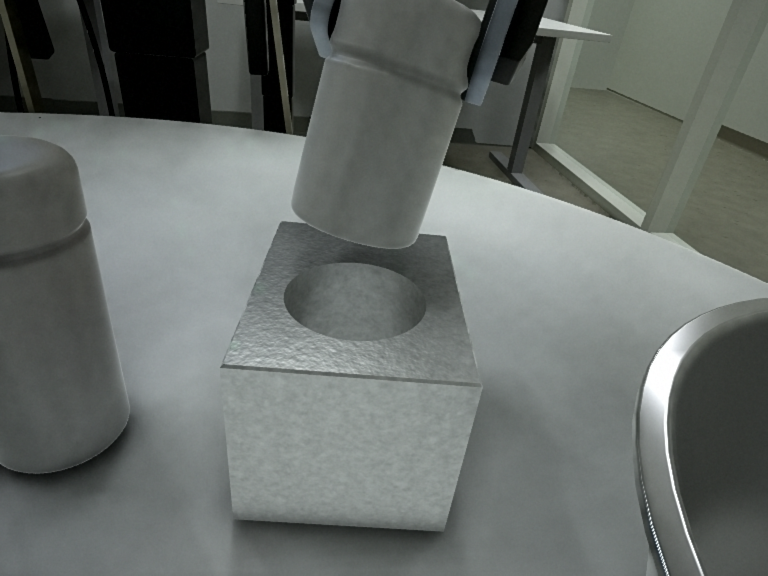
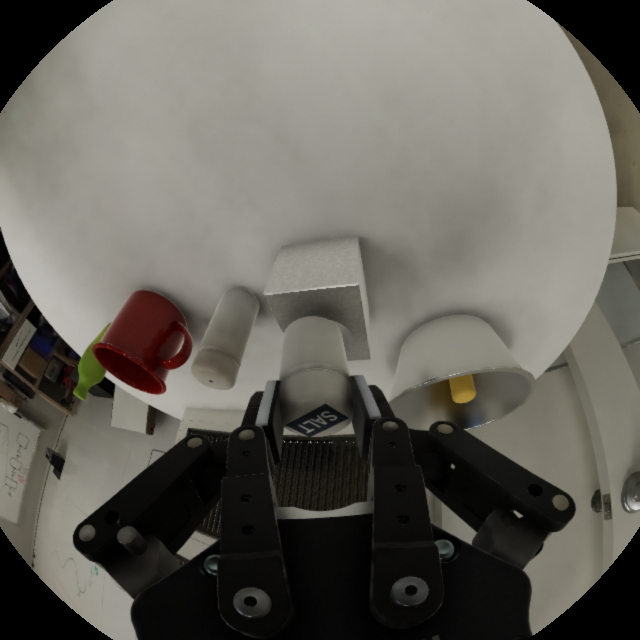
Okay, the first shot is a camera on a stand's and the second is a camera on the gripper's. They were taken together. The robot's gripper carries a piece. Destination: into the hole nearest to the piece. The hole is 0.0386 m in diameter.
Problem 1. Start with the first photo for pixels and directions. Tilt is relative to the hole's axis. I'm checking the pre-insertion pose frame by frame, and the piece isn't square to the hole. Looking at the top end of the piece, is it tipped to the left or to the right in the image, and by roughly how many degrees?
To the right, about 11°
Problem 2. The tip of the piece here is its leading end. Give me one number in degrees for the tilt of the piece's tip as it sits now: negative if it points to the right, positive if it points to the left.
+11°
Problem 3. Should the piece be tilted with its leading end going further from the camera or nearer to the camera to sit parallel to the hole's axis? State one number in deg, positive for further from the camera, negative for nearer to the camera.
11
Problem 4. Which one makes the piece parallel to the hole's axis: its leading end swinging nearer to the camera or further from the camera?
Further
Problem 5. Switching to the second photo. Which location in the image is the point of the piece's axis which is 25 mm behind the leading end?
(313,367)
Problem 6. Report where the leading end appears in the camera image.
(312,338)
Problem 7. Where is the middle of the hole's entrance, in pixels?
(323,337)
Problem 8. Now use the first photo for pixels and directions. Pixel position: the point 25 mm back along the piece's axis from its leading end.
(377,139)
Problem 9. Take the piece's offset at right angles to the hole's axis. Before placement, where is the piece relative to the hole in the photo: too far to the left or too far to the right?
It's too far to the left.
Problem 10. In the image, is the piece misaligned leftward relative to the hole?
Yes
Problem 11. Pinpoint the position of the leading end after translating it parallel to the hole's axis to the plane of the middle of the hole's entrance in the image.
(349,267)
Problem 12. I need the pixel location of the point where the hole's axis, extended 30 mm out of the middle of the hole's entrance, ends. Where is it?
(364,193)
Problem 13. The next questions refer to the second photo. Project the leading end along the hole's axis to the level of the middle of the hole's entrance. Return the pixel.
(314,322)
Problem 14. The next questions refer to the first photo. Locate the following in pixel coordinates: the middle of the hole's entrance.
(355,297)
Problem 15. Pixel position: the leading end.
(352,226)
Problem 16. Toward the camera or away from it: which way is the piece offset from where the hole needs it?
Away
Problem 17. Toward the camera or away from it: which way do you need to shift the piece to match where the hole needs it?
Toward
